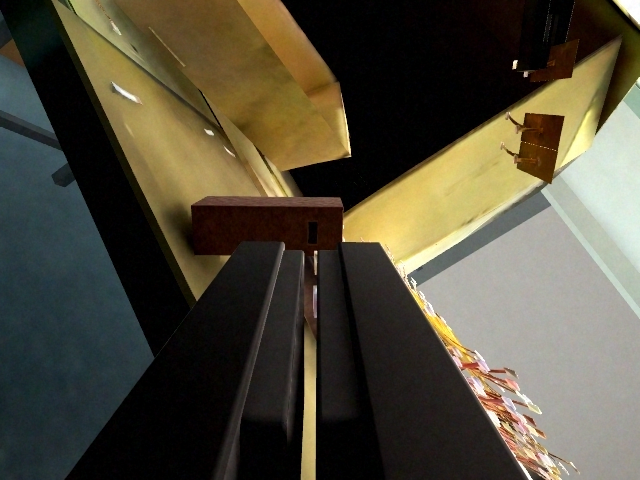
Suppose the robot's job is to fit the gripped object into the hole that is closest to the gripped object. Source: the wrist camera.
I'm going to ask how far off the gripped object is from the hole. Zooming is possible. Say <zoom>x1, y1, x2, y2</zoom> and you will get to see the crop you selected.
<zoom>270, 200, 370, 300</zoom>
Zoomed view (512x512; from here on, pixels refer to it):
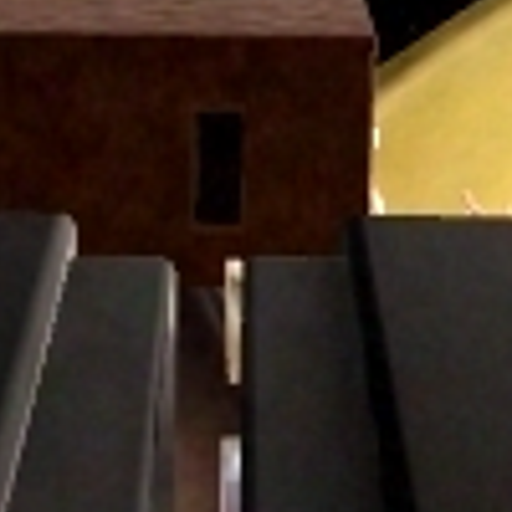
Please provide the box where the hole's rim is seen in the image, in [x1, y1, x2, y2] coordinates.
[194, 112, 240, 223]
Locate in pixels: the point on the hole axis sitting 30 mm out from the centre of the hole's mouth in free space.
(211, 265)
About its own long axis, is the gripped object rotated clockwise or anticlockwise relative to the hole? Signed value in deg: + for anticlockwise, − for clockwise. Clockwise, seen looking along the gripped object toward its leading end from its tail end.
1
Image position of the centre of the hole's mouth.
(217, 168)
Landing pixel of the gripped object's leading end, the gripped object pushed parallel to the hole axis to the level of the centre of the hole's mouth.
(237, 186)
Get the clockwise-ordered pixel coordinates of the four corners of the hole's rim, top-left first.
(195, 112), (240, 112), (239, 223), (194, 223)
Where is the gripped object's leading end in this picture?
(234, 306)
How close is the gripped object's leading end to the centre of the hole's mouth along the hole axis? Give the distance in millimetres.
Can't tell exactly from nearly end-on: roughly 27 to 46 mm. A side view would settle it.
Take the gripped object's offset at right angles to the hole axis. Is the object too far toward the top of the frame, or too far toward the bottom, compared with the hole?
Too far toward the bottom
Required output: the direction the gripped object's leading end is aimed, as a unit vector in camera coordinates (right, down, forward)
[-0.02, -0.25, 0.97]
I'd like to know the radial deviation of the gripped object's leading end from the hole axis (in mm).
2 mm
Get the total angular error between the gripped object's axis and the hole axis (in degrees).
1°
